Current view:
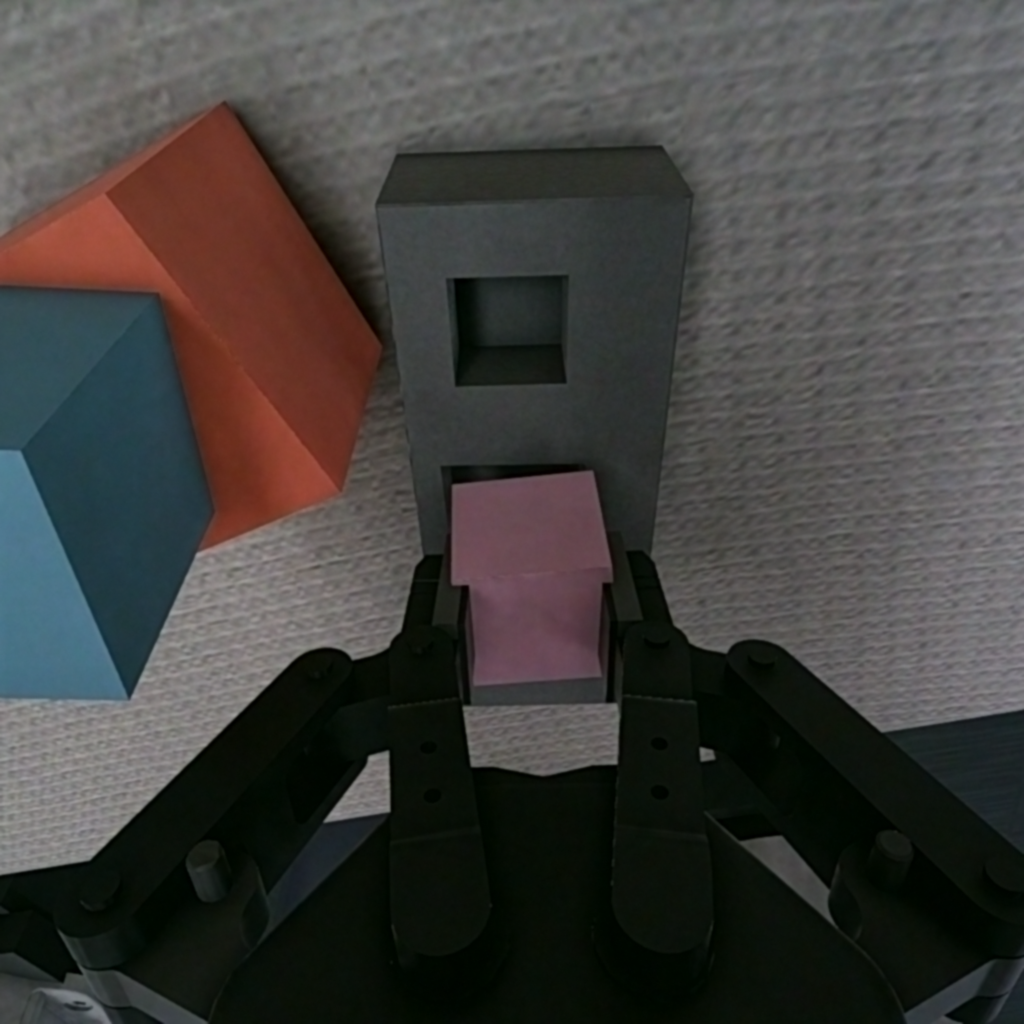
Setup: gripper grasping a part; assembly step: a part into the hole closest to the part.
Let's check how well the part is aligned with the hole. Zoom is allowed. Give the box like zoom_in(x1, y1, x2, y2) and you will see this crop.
zoom_in(380, 330, 710, 660)
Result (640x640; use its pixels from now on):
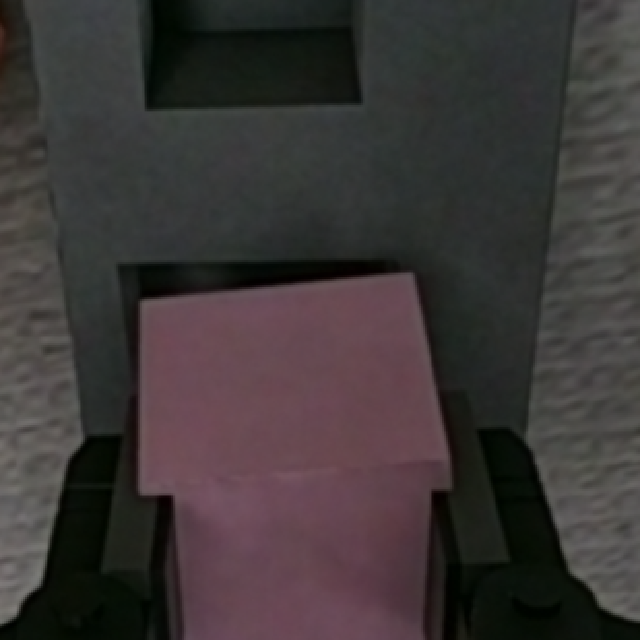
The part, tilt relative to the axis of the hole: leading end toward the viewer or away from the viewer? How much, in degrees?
away, 1°
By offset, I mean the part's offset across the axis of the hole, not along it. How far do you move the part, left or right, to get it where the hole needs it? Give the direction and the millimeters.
4 mm left
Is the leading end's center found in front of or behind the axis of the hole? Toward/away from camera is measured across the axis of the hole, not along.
in front
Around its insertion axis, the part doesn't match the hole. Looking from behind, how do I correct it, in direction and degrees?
Clockwise by 6°
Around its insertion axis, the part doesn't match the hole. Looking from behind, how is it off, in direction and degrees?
Counter-clockwise by 6°
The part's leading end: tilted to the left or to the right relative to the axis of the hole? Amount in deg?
0°
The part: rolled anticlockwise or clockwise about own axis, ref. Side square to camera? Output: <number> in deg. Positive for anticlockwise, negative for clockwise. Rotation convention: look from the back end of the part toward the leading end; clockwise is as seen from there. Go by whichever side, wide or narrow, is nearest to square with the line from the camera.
5
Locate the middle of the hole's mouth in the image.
(262, 369)
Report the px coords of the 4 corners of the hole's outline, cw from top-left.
(117, 263), (400, 255), (391, 464), (139, 471)
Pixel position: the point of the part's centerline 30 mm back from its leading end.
(300, 553)
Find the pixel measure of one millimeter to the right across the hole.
7.2
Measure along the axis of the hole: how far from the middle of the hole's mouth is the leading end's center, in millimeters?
8 mm
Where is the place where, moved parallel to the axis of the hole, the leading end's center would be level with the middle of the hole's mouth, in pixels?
(292, 353)
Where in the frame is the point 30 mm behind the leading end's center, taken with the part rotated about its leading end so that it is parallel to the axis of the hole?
(301, 556)
